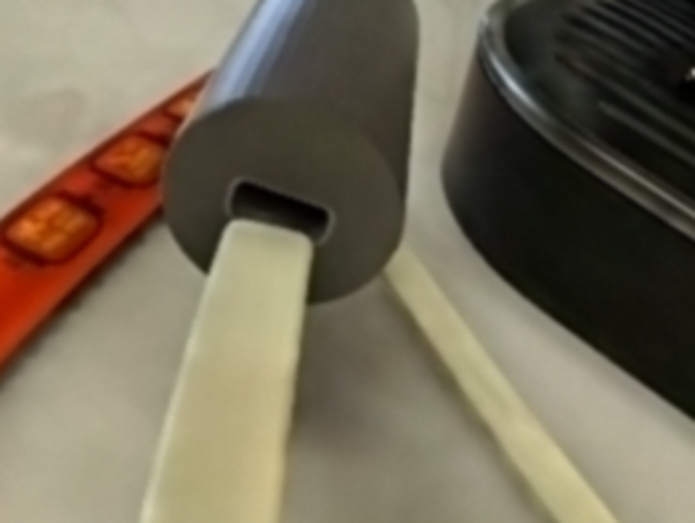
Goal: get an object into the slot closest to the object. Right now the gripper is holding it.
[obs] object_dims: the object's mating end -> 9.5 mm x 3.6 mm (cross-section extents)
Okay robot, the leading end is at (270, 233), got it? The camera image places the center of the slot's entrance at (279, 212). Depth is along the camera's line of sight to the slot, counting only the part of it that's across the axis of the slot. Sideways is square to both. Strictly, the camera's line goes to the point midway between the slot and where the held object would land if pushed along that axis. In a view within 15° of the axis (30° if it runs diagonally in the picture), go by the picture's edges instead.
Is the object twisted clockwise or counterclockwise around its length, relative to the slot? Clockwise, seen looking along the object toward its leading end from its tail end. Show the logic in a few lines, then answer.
Across its leading end, its midline runs from (229, 224) to (311, 243)
Matched to the slot, that would run from (230, 220) to (310, 247)
So it's rolled about 7° counterclockwise
=> counterclockwise
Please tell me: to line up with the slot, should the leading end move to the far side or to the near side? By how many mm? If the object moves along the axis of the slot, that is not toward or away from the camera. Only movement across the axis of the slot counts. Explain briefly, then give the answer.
Leading end at (270, 233), slot at (279, 212)
Gap along the axis ≈ 3.8 mm
Pushed straight in, it lands at (276, 211)
Its miss has a component of 0.3 px to the near side
Scale that way ≈ 7.38 px/mm
Offset = 0.3 / 7.38 = 0.0 mm
=> 0.0 mm
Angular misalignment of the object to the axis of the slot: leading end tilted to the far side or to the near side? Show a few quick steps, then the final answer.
If it were straight, the object would be seen about 39° from end-on
It's seen about 34° from end-on
Its tail end leans 39 - 34 = 5° to the near side, so its leading end points to the far side
=> far side
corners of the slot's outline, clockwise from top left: (237, 177), (333, 211), (319, 246), (226, 213)
